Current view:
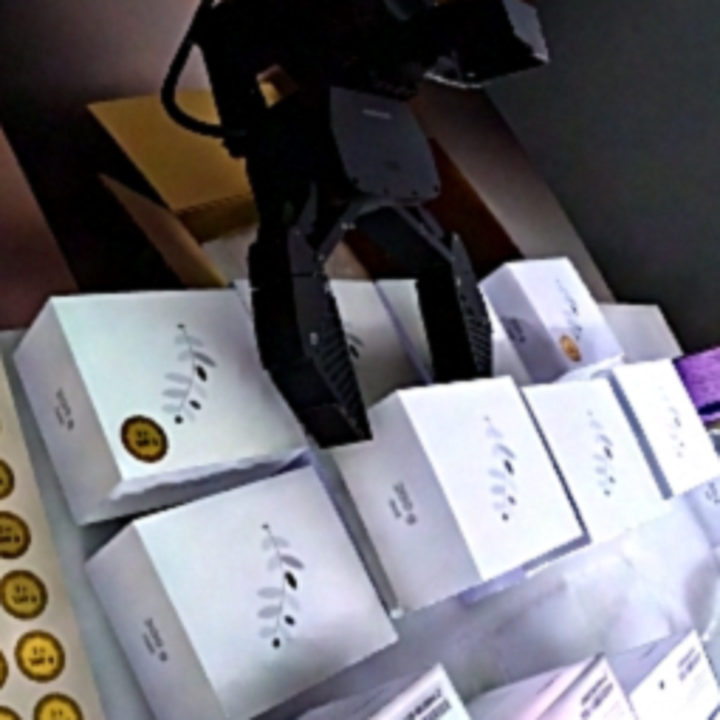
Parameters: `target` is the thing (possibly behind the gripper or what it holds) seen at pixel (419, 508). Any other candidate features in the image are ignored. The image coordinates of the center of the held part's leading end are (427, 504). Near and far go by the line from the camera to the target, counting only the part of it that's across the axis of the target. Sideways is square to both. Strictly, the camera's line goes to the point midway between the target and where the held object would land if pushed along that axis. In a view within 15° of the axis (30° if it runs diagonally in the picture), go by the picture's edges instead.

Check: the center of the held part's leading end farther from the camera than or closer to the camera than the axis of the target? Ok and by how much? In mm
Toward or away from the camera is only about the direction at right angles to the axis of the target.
Hard to tell from this view: probably between 2.0 mm closer and 8.0 mm farther. I'd look again from closer, or from another side.

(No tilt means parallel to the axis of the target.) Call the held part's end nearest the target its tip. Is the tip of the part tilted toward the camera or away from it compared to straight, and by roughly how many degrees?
Toward the camera, 3°

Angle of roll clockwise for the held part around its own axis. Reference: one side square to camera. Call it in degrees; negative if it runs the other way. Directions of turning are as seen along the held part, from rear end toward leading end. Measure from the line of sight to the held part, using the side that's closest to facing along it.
5

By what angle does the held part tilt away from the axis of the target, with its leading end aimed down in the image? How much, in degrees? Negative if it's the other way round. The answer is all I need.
-2

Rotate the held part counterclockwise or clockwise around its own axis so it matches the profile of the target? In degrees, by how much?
0 degrees
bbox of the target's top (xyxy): [309, 416, 511, 619]
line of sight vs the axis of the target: 51 degrees
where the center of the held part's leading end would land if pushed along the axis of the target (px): (420, 508)
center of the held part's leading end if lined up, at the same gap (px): (425, 504)
